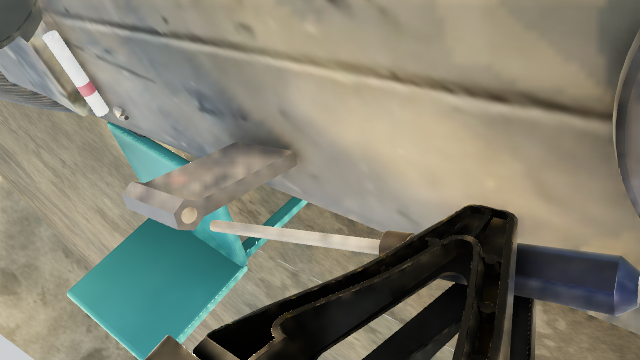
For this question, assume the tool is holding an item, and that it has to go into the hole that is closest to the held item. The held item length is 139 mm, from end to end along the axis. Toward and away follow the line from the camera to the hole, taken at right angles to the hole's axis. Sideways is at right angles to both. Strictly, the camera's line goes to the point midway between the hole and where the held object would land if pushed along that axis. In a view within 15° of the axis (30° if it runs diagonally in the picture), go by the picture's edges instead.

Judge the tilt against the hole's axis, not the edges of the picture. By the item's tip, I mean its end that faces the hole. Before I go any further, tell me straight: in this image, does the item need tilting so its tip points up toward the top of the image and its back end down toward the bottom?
Yes

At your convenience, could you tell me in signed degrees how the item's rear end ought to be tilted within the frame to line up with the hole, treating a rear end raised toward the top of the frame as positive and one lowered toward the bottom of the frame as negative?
-8.3°

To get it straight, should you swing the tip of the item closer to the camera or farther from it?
farther

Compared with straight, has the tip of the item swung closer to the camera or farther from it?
closer

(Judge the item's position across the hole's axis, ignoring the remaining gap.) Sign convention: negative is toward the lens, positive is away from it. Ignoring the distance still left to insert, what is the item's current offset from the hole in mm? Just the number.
10.0

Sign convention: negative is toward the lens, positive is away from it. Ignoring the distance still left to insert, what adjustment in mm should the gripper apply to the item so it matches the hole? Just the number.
-10.0
